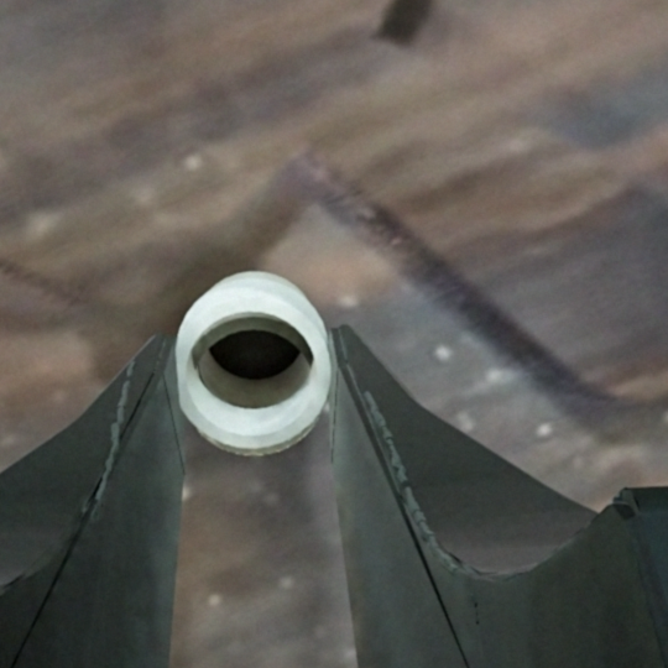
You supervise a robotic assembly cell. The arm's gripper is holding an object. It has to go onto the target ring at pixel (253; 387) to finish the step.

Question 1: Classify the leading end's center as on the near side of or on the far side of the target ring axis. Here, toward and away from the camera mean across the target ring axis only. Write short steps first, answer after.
Leading end at (252, 351), target ring at (253, 387)
Gap along the axis ≈ 2.3 mm
Pushed straight on, it lands at (253, 347)
Its miss has a component of 40.2 px to the near side
Scale that way ≈ 6.69 px/mm
Offset = 40.2 / 6.69 = 6.0 mm
Final answer: near side

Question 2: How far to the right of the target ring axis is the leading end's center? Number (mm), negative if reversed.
-0.3
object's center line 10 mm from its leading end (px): (251, 374)
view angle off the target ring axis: 19°
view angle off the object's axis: 17°
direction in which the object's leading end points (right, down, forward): [-0.04, -0.26, 0.96]
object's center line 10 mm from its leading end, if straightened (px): (251, 373)
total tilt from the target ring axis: 0°
